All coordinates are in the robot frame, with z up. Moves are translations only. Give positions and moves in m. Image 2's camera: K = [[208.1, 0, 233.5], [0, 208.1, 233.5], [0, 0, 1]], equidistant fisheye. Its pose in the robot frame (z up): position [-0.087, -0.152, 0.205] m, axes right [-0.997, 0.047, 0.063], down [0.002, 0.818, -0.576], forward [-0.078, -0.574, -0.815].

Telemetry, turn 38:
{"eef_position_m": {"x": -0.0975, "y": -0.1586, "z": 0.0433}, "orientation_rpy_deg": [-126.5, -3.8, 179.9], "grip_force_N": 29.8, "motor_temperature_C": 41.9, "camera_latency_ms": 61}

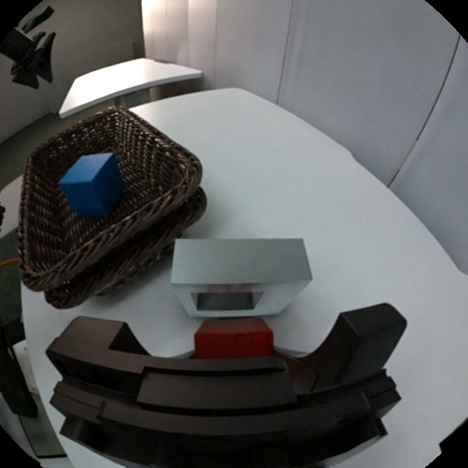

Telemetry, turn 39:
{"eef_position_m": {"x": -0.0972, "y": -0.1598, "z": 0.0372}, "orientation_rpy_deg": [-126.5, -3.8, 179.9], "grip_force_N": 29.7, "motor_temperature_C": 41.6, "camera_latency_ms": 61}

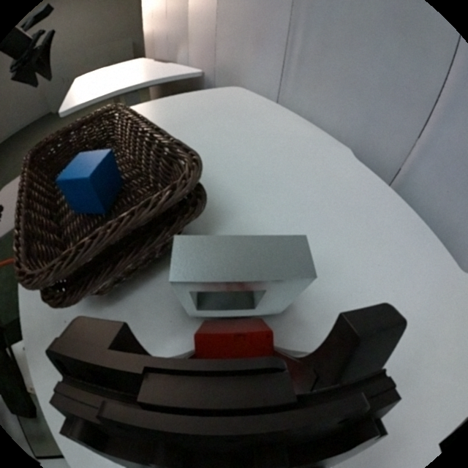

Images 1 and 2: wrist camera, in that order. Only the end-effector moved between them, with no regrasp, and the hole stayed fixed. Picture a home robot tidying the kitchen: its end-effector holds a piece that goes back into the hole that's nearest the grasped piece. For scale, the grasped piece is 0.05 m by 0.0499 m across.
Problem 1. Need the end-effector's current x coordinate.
-0.0972
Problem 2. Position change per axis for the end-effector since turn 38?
{"x": 0.0003, "y": -0.0012, "z": -0.0061}
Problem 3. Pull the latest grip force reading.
29.7 N
